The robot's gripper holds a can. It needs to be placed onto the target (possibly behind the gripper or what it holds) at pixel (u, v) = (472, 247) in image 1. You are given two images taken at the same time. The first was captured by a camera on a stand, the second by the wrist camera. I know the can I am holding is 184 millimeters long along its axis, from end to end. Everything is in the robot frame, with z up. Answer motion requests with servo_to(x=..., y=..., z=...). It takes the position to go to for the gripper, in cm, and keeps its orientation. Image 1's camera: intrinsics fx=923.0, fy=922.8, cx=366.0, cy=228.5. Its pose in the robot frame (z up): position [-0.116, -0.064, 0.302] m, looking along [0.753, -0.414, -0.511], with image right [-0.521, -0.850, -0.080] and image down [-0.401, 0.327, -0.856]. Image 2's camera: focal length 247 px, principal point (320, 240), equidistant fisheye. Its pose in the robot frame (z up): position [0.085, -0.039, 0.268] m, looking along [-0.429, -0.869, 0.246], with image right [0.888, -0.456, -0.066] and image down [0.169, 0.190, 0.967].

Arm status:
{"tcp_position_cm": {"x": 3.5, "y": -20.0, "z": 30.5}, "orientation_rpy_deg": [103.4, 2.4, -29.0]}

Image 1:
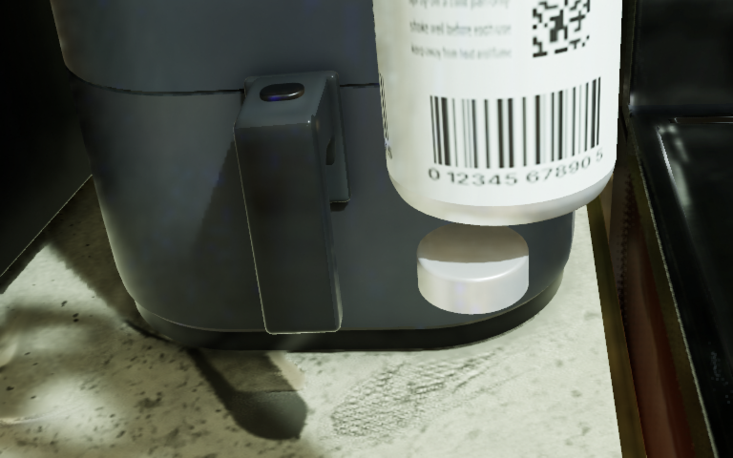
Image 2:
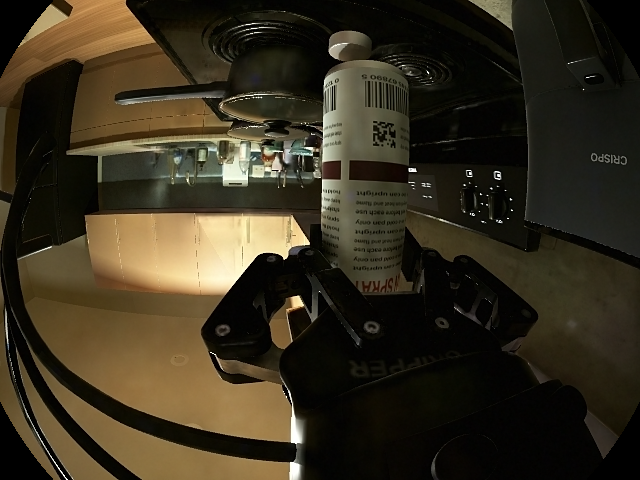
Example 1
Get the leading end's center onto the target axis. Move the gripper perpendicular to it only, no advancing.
servo_to(x=2.9, y=-18.7, z=30.5)
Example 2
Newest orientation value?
[103.4, 2.4, -29.0]
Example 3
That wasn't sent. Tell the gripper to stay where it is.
servo_to(x=3.5, y=-20.0, z=30.5)
